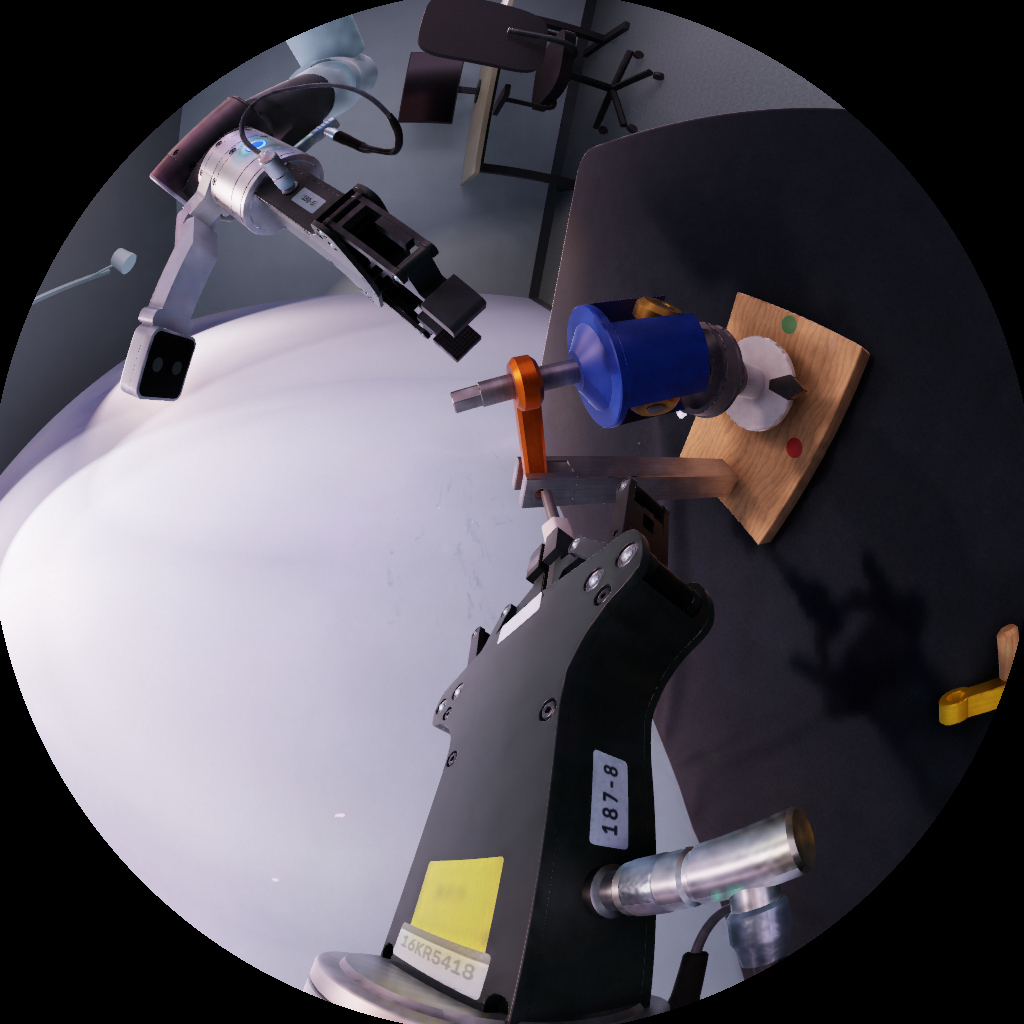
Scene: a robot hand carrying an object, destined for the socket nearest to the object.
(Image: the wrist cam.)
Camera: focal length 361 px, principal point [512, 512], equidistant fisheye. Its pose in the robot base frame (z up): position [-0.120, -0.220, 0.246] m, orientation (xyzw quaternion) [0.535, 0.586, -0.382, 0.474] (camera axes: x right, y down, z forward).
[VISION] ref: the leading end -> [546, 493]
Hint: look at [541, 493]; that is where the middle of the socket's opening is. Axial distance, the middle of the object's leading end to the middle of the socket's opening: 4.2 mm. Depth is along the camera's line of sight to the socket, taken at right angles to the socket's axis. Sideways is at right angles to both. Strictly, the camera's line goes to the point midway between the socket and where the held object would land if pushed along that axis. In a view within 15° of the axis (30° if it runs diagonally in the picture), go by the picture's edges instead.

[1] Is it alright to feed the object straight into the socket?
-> No. Tilt the object's tail end 6° right and 8° away from the camera, pivoting on its leading end. Shift the object 2.5 mm left and 2.9 mm away from the camera. Then slide it straight in.
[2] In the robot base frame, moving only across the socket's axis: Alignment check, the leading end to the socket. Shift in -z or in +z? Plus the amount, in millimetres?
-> 0.7 mm +z
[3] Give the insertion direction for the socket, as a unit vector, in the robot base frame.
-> [-0.55, -0.83, 0.00]
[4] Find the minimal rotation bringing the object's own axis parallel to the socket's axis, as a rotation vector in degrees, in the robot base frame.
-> [-8, 5, -4]
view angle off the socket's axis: 43°
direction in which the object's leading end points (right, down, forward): [-0.09, -0.60, 0.79]
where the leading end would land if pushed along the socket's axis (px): [543, 488]
